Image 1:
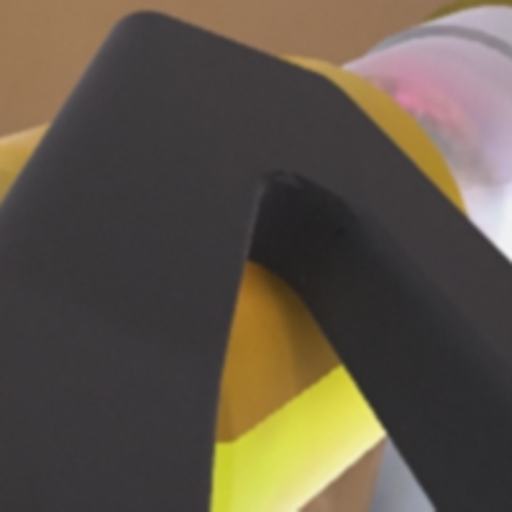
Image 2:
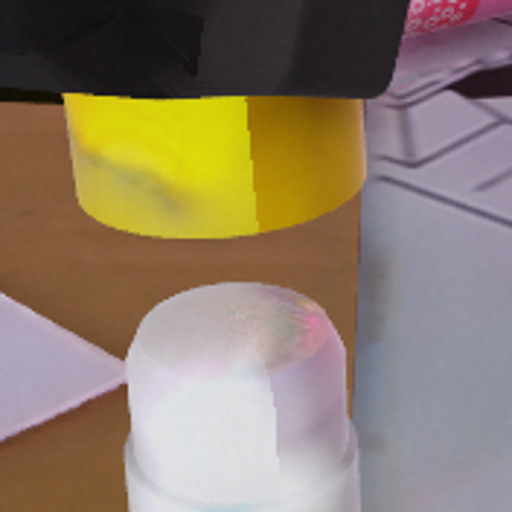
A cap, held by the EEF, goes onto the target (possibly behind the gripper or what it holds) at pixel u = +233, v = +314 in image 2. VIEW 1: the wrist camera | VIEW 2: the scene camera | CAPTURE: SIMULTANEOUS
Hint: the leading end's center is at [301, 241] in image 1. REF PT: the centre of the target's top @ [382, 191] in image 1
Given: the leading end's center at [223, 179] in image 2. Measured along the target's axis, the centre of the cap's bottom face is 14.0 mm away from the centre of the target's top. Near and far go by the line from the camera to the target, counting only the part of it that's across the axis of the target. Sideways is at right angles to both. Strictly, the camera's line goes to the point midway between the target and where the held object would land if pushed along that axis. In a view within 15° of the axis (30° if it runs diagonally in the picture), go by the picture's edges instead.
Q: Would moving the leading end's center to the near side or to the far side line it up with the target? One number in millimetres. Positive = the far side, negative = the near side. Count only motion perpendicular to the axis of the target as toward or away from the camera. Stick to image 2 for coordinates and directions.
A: 0
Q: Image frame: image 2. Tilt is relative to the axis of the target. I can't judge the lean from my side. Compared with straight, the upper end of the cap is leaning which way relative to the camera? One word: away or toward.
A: away
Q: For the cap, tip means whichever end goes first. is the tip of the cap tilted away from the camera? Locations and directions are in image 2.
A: no
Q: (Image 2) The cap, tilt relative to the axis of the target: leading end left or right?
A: right
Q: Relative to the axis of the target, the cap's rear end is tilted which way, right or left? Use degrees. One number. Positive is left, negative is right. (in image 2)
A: 2
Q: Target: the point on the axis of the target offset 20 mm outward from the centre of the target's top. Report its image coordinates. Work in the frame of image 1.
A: [259, 262]
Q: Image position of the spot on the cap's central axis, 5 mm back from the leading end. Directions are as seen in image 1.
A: [263, 262]
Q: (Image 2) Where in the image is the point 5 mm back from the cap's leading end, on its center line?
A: [217, 127]
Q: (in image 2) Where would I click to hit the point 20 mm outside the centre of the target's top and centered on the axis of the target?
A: [221, 118]
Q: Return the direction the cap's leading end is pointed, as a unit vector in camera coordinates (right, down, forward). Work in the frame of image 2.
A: [0.02, 0.89, 0.46]
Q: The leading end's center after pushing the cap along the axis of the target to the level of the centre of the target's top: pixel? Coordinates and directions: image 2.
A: [231, 315]
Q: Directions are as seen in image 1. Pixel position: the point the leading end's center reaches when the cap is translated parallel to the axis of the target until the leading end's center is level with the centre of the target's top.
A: [383, 194]
